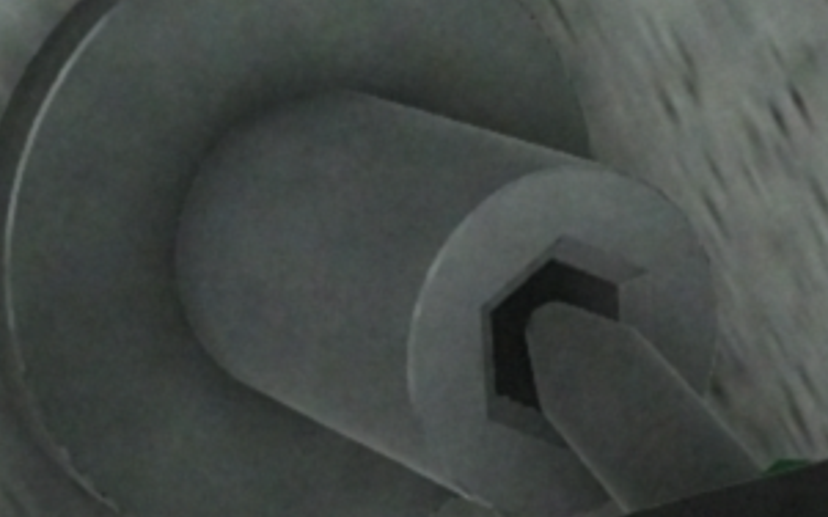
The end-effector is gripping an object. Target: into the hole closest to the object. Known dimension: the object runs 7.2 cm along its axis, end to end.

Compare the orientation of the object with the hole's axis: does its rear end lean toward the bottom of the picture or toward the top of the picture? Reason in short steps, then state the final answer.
Leading end at (549, 324)
10 mm back along its center line: (617, 402)
If it were straight, that would be at (642, 361)
The difference has a component of 47.5 px toward the bottom of the picture
At about 18.26 px/mm, that's 47.5 / 18.26 = 2.6 mm
Its rear end leans asin(2.6 / 10) = 15° that way, so its leading end points toward the top of the picture
So: down

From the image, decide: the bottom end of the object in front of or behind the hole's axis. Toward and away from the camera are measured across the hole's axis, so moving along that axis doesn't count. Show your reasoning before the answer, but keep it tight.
Leading end at (549, 324), hole at (570, 345)
Gap along the axis ≈ 6.1 mm
Pushed straight in, it lands at (496, 303)
Its miss has a component of 83.7 px toward the viewer
Scale that way ≈ 14.02 px/mm
Offset = 83.7 / 14.02 = 6.0 mm
So: in front
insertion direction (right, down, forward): [-0.52, -0.17, 0.84]
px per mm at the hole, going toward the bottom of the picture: 16.6
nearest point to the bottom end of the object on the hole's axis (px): (623, 366)
